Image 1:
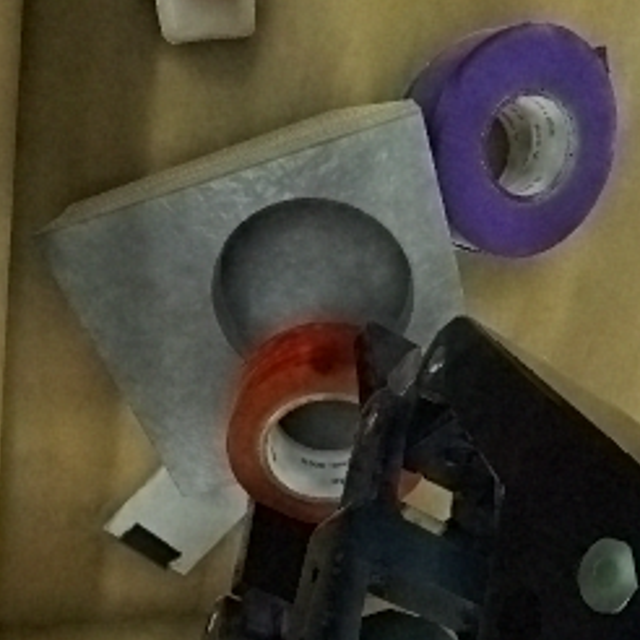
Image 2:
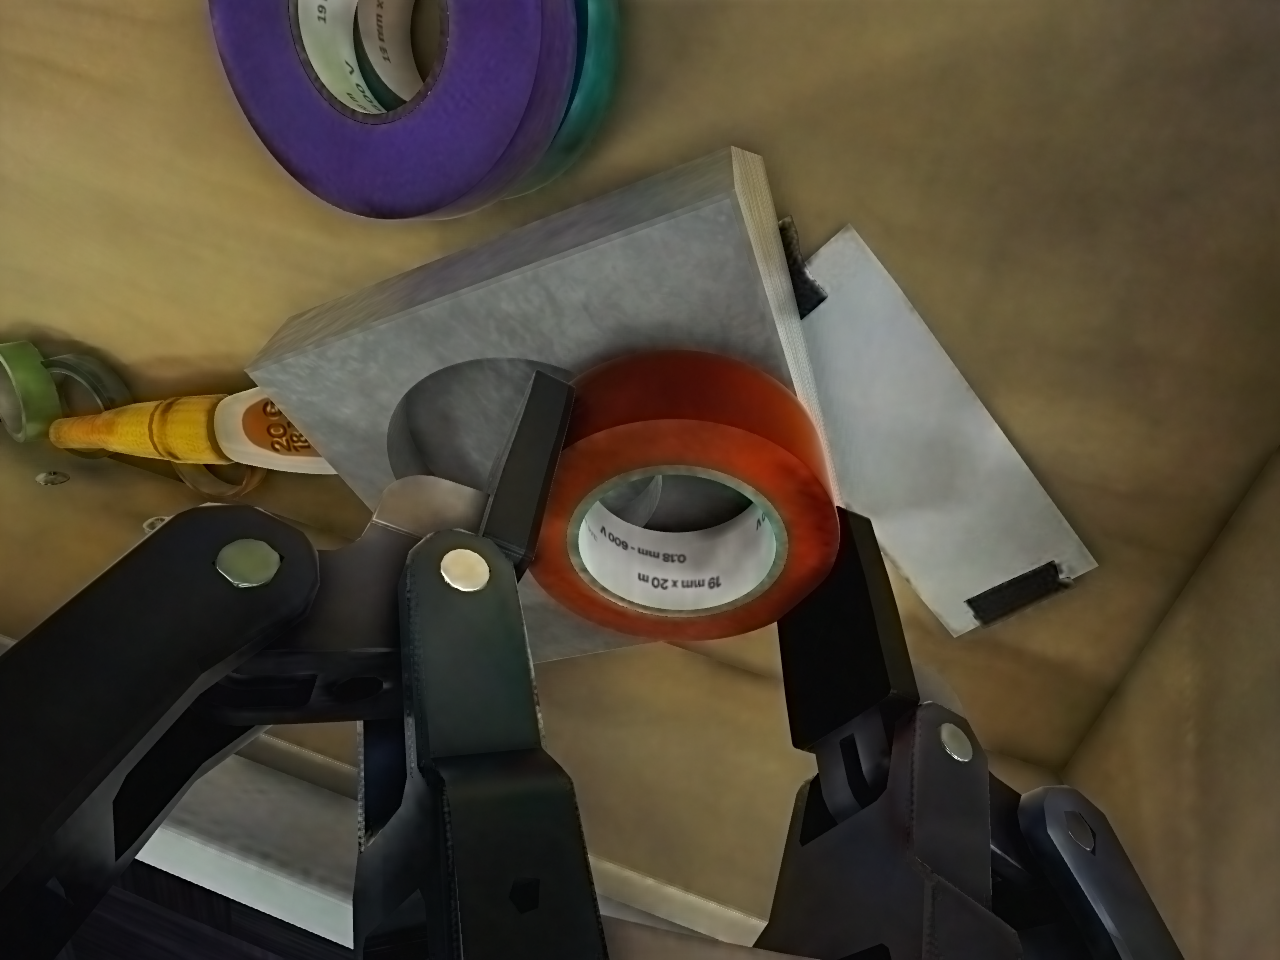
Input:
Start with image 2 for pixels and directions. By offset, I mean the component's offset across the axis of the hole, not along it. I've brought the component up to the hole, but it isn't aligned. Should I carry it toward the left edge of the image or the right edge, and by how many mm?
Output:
The left edge, 27.9 mm
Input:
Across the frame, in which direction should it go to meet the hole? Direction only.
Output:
left
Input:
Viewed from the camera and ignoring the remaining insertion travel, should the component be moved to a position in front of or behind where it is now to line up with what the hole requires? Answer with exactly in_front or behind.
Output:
behind
